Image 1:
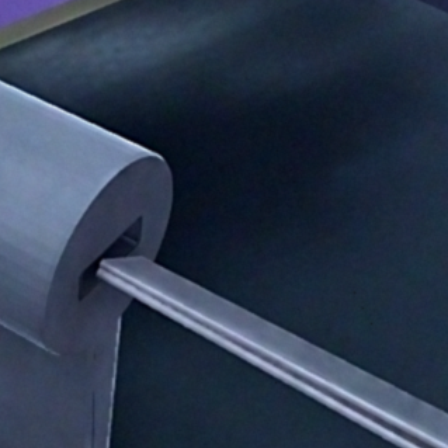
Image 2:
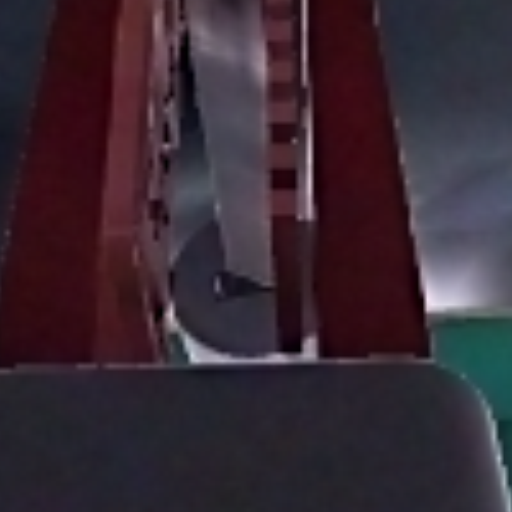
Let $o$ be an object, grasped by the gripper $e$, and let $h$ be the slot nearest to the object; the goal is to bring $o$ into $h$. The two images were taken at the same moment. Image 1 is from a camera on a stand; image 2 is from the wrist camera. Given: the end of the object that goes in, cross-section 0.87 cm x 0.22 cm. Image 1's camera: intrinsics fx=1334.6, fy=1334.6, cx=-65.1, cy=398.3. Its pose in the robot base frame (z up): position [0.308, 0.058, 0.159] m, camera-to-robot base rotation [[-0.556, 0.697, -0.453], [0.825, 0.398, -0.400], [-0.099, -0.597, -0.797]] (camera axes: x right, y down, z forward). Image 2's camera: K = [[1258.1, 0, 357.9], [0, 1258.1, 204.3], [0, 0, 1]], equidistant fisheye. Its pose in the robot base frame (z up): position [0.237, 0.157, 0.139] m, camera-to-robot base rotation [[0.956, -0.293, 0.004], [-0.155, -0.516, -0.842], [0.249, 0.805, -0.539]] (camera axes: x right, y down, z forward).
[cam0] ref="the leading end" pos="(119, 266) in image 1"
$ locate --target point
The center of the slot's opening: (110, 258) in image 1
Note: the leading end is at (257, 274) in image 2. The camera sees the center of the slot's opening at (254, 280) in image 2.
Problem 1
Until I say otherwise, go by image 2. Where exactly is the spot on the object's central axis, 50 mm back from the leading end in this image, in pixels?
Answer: (236, 45)
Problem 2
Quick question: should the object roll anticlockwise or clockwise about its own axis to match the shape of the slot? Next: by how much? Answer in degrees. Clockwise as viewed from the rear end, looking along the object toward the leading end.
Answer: Anticlockwise, 34°
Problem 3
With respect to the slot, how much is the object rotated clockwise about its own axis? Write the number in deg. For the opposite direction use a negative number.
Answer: 34
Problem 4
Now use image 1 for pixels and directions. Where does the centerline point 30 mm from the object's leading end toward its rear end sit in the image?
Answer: (365, 399)
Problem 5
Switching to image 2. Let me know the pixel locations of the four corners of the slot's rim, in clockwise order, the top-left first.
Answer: (215, 275), (289, 260), (294, 284), (219, 299)
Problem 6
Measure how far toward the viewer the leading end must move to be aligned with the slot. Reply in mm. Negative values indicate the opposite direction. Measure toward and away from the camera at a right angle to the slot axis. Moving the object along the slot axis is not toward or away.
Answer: -0.2
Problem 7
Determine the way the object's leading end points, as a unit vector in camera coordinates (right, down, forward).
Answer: [-0.03, 0.51, 0.86]
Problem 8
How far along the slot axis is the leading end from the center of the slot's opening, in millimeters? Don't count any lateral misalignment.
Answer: 1.5 mm
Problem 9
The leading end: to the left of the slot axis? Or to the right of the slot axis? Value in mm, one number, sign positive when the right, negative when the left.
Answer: 0.5
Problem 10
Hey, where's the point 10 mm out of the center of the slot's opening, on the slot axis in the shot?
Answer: (245, 241)
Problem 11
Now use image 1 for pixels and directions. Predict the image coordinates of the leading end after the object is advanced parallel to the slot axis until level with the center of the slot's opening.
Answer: (107, 259)
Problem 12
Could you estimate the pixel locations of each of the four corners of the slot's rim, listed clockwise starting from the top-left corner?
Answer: (82, 273), (139, 218), (137, 244), (81, 298)
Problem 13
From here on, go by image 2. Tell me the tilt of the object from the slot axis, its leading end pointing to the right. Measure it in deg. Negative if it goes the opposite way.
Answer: -4
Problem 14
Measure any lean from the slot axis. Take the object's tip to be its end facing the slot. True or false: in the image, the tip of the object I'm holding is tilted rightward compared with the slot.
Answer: False
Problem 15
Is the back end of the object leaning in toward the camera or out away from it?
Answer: toward
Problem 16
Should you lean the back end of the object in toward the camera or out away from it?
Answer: away
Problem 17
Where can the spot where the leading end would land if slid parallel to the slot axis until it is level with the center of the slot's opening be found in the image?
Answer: (259, 280)
